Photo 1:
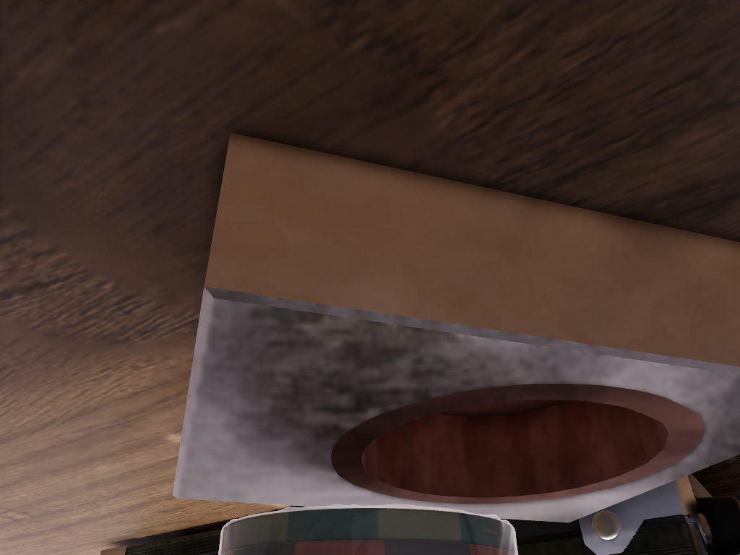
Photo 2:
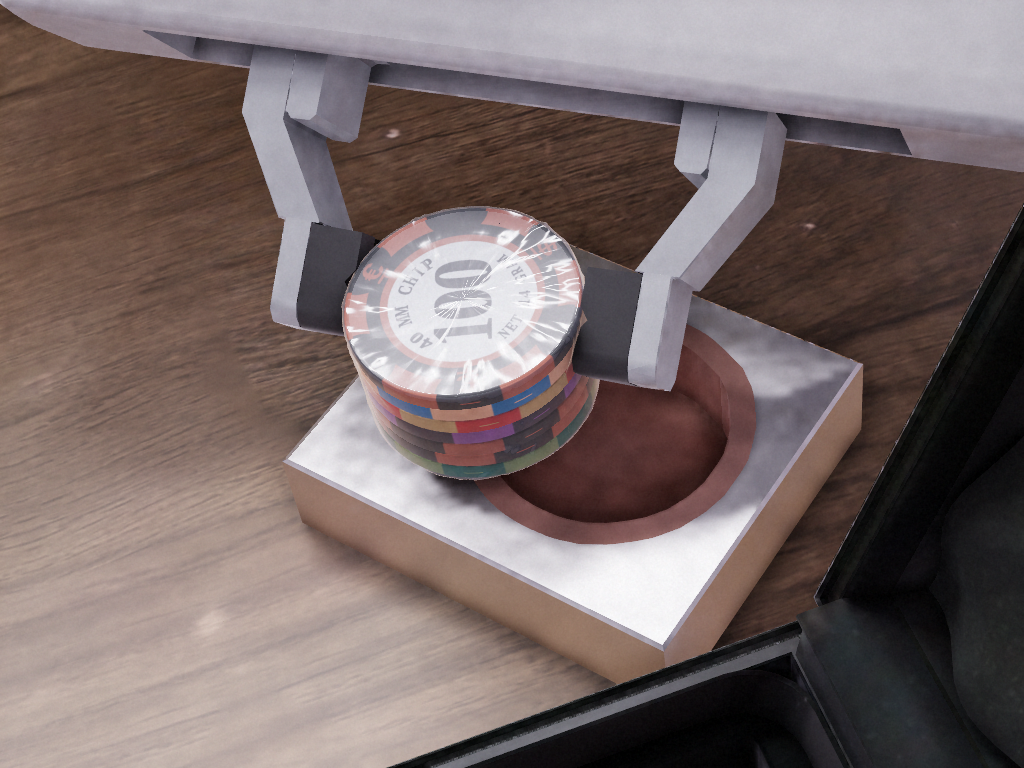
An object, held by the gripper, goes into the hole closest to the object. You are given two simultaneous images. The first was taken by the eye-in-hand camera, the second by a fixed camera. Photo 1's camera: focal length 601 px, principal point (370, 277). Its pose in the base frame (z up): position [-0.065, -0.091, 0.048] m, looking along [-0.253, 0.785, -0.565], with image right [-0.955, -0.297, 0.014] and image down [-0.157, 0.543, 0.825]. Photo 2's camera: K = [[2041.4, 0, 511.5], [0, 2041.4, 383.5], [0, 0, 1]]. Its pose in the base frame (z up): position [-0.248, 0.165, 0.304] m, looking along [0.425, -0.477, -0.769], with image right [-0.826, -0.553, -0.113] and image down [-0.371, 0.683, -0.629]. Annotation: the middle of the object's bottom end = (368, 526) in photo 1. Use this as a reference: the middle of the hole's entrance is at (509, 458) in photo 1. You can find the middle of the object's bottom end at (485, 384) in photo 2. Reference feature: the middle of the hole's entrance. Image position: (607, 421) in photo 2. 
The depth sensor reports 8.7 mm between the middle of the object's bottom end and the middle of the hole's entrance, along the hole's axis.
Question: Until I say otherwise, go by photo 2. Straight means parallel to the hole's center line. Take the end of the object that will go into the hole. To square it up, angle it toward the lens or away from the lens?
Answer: Toward the lens
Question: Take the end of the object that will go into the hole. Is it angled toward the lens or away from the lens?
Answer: Away from the lens
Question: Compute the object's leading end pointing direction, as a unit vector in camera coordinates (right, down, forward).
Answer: [0.14, 0.58, 0.80]
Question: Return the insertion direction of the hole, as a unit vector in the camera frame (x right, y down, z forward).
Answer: [0.11, 0.63, 0.77]
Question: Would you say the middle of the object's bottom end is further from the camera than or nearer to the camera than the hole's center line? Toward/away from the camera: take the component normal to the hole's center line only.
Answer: Further
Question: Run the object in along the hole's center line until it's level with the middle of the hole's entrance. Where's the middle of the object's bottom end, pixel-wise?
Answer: (491, 414)
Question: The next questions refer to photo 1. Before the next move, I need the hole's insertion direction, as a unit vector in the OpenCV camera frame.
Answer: [-0.01, -0.82, 0.57]
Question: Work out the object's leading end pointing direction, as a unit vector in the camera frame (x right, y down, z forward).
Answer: [0.00, -0.86, 0.51]
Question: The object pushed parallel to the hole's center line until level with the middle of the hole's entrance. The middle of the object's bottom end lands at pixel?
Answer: (367, 465)
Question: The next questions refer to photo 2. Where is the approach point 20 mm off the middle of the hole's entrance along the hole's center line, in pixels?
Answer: (598, 349)
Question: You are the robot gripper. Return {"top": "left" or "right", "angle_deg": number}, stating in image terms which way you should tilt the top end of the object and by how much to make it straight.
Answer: {"top": "right", "angle_deg": 2.2}
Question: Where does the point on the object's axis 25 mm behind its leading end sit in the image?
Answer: (462, 297)
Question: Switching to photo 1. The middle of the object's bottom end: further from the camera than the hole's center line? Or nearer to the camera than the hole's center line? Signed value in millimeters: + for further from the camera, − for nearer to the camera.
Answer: 0
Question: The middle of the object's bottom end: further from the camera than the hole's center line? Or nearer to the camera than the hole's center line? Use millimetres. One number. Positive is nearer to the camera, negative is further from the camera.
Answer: 0
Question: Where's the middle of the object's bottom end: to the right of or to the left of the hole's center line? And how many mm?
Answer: Left, 21 mm
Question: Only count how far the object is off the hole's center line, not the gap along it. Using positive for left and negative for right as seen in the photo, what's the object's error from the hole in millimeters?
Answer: +21 mm
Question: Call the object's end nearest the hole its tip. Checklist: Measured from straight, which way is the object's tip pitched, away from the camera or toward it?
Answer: The tip is pitched 3.9° toward the camera.
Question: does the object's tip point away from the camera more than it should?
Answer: no
